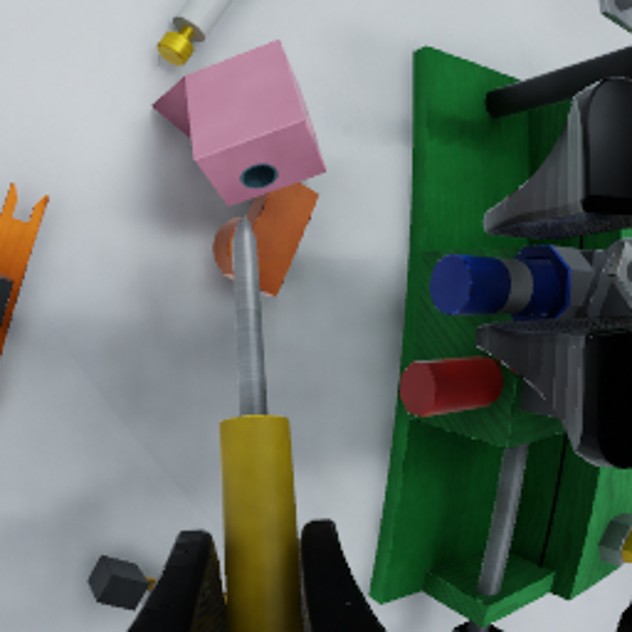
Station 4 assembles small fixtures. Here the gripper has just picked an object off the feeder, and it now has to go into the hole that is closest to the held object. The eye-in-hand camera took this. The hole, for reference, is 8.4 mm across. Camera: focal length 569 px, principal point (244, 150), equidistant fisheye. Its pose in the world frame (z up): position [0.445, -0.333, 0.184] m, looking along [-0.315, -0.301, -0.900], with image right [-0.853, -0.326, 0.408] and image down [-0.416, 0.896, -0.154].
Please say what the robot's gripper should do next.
Swing the object's back end 6 degrees to the right and 3 degrees toward the viewer, pivoting on its leading end. Move the object 6.1 mm to the right and 4.4 mm toward the viewer. Then push it straight in.

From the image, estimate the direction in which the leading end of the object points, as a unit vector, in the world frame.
[0.17, -0.87, -0.45]

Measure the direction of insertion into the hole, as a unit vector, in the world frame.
[0.22, -0.81, -0.54]

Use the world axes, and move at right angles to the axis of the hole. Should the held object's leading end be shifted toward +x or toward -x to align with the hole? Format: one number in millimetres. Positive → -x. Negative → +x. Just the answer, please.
+2.0
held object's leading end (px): (243, 219)
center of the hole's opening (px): (259, 176)
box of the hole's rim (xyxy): [243, 165, 275, 186]
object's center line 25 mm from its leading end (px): (248, 311)
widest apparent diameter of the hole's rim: 33 px
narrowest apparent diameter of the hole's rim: 20 px
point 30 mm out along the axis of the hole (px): (280, 277)
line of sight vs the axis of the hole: 51 degrees
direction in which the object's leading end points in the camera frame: [-0.05, -0.79, 0.62]
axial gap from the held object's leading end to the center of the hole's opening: 9.3 mm
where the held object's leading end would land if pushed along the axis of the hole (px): (238, 191)
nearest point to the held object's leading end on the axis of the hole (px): (265, 205)
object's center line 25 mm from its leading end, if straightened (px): (258, 307)
